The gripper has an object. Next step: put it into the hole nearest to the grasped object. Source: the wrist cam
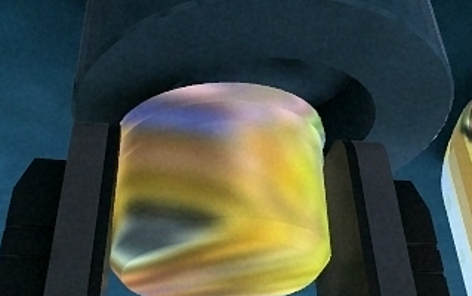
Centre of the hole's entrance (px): x=261, y=127
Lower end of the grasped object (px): x=219, y=140
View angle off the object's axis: 59 deg
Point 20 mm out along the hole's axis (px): x=268, y=233
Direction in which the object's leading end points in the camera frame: [-0.03, -0.82, 0.57]
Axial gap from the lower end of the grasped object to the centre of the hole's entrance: 4 mm
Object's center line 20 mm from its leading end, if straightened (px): x=221, y=252
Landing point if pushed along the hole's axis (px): x=219, y=121
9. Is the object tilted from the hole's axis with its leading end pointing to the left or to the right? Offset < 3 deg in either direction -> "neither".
neither
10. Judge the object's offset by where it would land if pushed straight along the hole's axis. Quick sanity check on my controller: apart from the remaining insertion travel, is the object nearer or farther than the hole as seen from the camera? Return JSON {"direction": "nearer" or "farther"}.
{"direction": "nearer"}
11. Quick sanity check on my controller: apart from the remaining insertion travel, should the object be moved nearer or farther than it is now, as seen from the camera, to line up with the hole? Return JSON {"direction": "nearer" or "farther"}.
{"direction": "farther"}
